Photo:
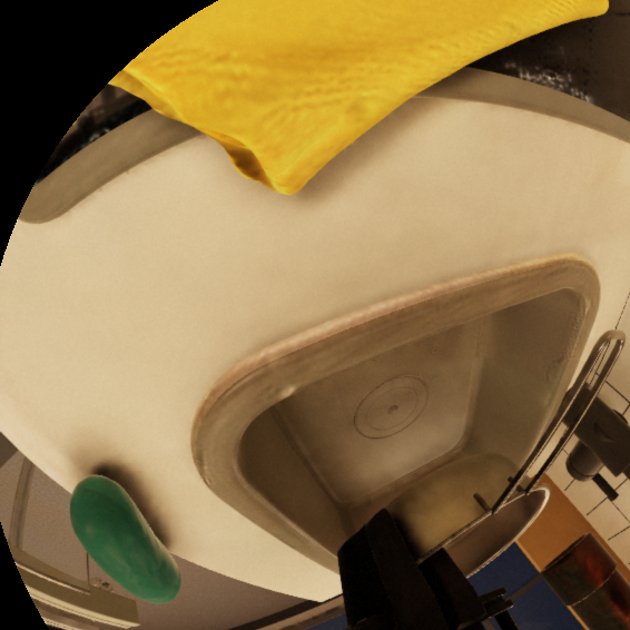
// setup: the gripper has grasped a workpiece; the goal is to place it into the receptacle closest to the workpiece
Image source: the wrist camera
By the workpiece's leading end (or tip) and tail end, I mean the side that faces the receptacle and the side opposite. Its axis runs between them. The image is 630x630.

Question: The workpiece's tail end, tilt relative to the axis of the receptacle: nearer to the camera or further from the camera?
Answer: nearer
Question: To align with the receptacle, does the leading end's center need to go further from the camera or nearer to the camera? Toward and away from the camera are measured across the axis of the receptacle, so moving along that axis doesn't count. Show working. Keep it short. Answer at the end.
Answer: Leading end at [436, 513], receptacle at [448, 485]
Gap along the axis ≈ 15.6 mm
Pushed straight in, it lands at [420, 489]
Its miss has a component of 12.6 px nearer to the camera
Scale that way ≈ 0.62 px/mm
Offset = 12.6 / 0.62 = 20.3 mm
=> further
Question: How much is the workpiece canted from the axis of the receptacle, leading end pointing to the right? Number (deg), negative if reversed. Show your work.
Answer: Leading end at [436, 513]
30 mm back along its center line: [471, 561]
If it were straight, that would be at [470, 562]
The difference has a component of 1.9 px to the right
At about 2.16 px/mm, that's 1.9 / 2.16 = 0.9 mm
Its tail end leans asin(0.9 / 30) = 2° that way, so its leading end points to the left
=> -2
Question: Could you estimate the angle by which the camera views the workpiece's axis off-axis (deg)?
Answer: 69°
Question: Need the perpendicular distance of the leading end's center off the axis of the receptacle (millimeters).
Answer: 24.7 mm
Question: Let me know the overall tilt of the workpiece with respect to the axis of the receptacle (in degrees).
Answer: 5°
